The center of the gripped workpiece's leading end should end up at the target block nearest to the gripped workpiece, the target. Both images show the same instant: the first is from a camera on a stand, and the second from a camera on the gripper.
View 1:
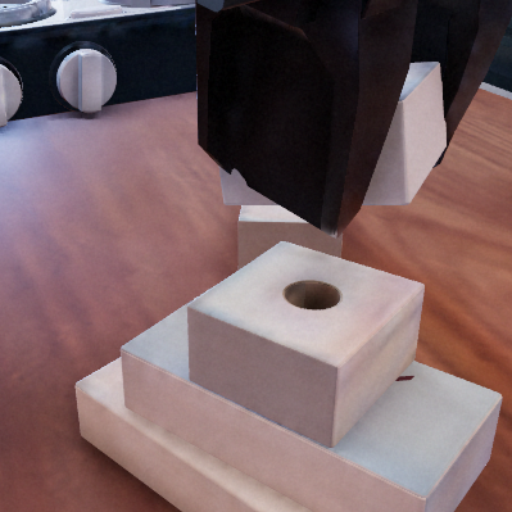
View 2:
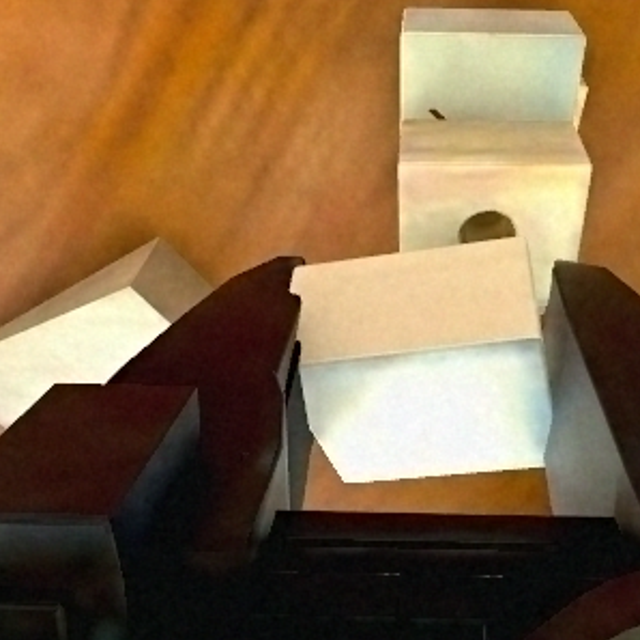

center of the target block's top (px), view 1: (306, 294)
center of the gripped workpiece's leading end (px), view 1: (338, 175)
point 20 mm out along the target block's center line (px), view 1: (312, 185)
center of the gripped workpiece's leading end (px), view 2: (429, 319)
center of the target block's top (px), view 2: (490, 239)
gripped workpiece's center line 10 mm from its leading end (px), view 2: (429, 382)
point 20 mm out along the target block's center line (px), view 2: (501, 325)
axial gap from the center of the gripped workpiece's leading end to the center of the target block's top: 18.2 mm
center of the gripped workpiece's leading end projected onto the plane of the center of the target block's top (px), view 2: (429, 242)
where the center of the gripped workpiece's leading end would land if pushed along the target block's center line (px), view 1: (332, 269)
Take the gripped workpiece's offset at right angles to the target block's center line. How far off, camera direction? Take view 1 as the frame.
9.2 mm too far from the camera.
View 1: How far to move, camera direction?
9.2 mm toward the camera.
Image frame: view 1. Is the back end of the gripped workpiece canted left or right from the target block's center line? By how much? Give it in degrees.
left, 8.6°
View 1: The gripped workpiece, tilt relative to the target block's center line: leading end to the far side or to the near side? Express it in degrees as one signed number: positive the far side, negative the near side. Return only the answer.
-5.1
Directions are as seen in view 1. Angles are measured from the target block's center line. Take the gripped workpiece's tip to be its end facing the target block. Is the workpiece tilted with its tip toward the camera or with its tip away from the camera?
It's tilted 5.1° with its tip toward the camera.
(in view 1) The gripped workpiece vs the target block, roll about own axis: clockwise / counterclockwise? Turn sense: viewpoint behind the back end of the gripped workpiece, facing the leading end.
counterclockwise
